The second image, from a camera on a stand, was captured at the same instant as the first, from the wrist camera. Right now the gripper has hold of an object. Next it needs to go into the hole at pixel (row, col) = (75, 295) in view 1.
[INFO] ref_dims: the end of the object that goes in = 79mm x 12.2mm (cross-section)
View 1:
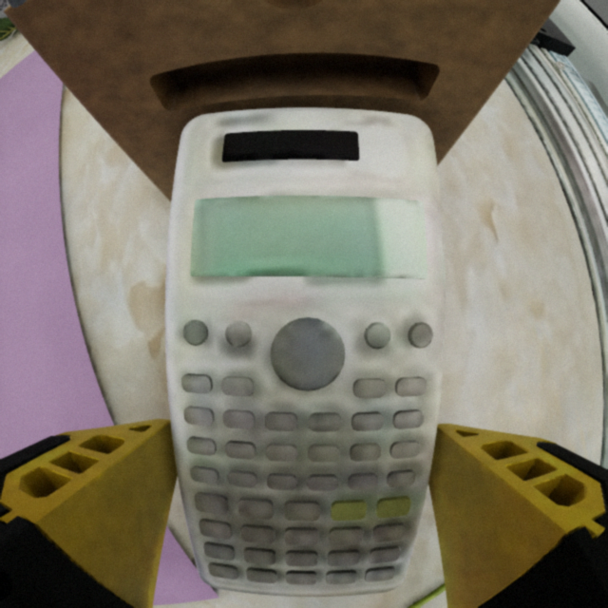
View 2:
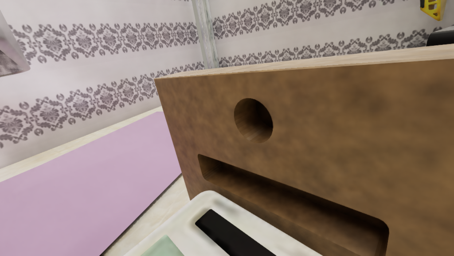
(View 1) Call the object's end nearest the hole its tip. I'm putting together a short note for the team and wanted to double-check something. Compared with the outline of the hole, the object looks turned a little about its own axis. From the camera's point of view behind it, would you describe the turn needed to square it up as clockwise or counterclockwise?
Clockwise

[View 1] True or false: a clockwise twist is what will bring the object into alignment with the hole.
True

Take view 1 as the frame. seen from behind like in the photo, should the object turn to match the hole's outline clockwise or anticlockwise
clockwise

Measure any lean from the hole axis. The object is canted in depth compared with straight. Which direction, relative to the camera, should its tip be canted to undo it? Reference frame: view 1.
Away from the camera

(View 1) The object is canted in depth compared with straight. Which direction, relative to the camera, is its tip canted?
Toward the camera

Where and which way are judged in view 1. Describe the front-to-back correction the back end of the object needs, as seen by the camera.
Leaning toward the camera

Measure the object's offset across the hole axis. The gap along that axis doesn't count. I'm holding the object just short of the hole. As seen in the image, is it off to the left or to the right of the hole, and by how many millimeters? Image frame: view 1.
To the right, 2.3 mm

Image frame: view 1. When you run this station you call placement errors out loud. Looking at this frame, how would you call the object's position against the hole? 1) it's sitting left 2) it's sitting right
2

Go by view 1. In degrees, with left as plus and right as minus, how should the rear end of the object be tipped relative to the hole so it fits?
-4°

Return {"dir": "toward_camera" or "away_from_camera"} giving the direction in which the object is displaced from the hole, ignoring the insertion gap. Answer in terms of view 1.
{"dir": "away_from_camera"}
